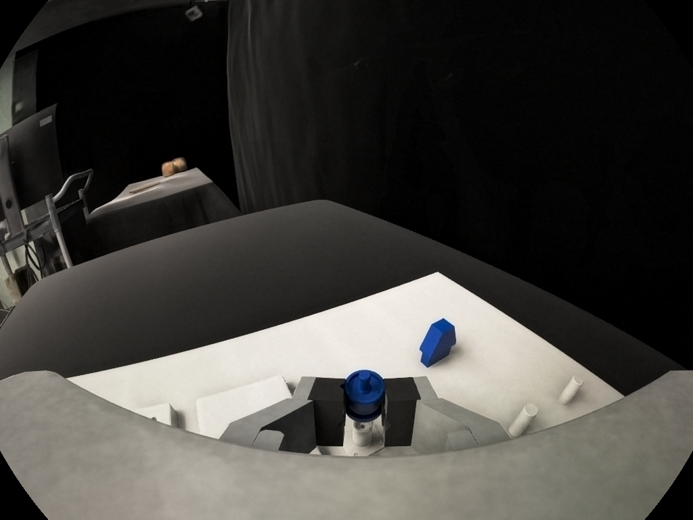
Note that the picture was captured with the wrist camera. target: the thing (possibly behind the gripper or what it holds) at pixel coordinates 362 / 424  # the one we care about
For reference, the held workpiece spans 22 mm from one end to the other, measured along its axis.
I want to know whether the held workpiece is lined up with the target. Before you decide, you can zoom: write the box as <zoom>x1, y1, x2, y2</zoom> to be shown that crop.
<zoom>320, 340, 450, 470</zoom>
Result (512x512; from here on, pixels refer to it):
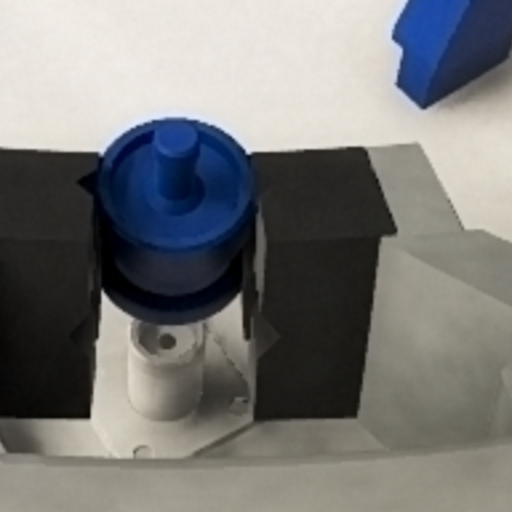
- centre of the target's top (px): [167, 332]
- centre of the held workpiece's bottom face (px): [171, 258]
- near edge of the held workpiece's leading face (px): [169, 328]
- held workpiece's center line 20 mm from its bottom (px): [177, 146]
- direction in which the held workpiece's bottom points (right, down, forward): [0.03, 0.84, 0.55]
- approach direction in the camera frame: [0.03, 0.89, 0.45]
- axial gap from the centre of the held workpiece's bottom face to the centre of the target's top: 17.9 mm
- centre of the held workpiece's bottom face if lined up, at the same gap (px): [169, 243]
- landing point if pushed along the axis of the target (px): [168, 346]
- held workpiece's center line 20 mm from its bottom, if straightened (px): [175, 124]

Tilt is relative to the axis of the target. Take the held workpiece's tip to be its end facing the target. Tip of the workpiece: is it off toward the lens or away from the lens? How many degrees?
Away from the lens, 6.5°

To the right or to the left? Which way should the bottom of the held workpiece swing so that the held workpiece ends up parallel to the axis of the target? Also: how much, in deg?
right, 0.4 degrees

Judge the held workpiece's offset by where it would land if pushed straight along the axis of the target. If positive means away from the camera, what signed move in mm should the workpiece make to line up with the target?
+1.7 mm

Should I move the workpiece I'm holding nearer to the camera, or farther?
I should move it farther.
